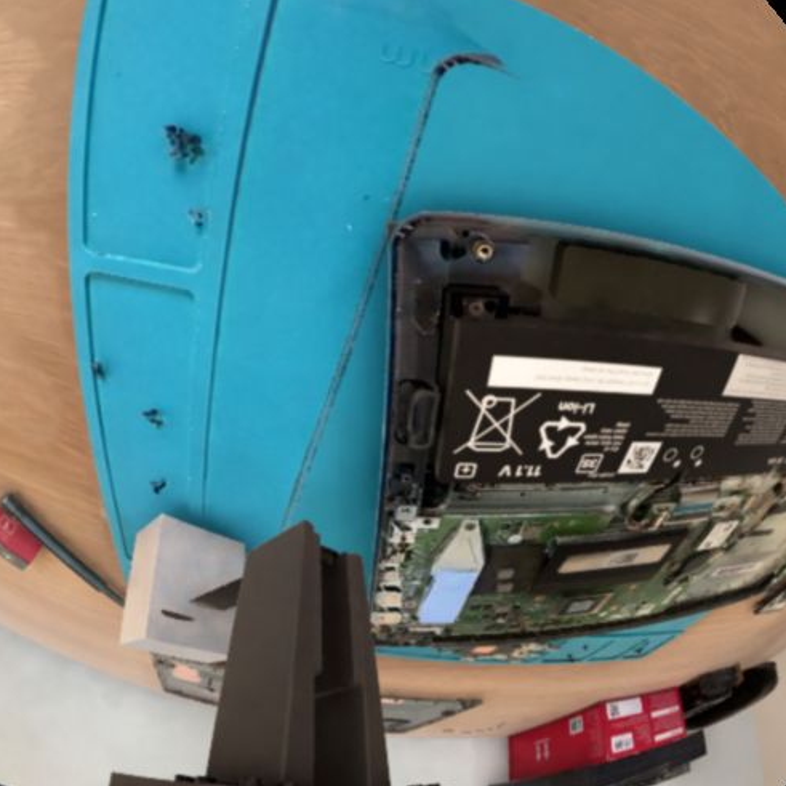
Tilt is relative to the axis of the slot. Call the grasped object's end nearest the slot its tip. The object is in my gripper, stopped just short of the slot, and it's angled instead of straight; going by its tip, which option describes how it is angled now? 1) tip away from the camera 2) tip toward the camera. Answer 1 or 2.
2
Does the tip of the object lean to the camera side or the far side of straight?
It leans to the camera side, by 6°.
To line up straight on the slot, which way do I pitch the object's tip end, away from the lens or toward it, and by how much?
Away from the lens, 6°
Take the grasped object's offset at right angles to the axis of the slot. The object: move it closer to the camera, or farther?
Farther
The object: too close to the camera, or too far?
Too close
